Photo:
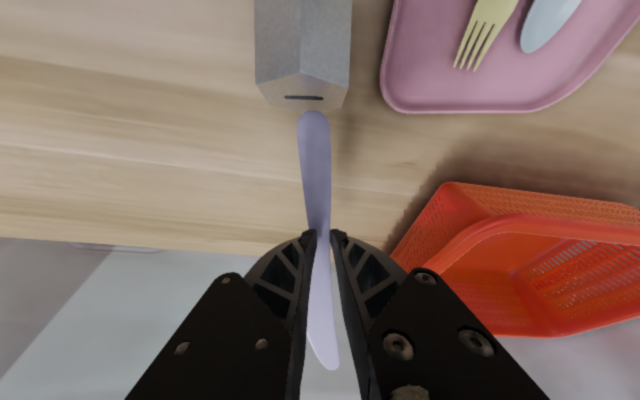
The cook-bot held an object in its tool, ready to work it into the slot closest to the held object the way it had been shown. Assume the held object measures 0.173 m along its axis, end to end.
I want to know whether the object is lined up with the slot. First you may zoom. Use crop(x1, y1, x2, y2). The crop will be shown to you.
crop(210, 50, 400, 240)
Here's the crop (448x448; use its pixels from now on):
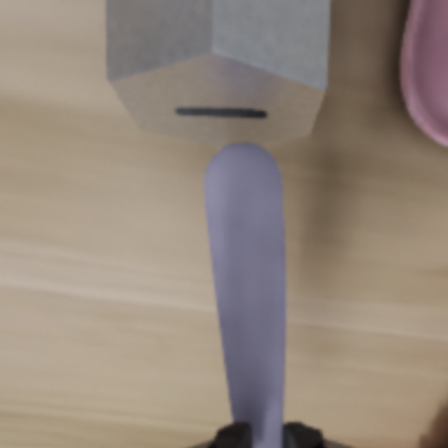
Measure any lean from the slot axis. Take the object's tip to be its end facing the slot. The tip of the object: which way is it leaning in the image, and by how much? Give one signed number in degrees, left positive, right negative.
3.5°
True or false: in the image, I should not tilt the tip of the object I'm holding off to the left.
True
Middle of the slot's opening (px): (221, 112)
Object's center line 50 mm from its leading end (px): (250, 345)
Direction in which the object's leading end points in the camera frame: [-0.03, -0.99, -0.14]
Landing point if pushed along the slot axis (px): (242, 116)
